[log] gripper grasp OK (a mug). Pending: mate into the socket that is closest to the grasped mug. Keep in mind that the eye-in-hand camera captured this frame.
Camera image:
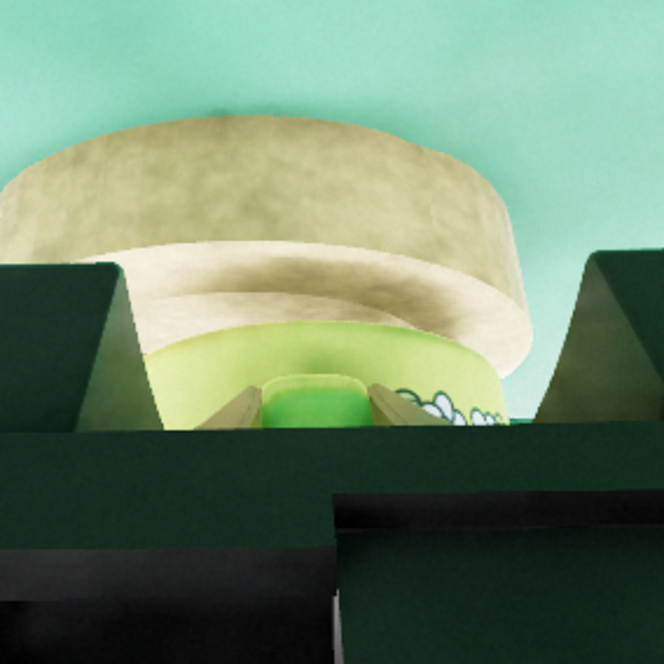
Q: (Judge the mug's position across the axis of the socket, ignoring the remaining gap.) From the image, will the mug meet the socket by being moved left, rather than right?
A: Yes
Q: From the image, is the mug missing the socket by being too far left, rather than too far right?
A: No
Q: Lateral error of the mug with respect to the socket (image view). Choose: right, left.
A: Right
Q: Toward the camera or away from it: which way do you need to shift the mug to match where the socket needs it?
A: Away
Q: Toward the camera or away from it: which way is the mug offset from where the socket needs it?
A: Toward
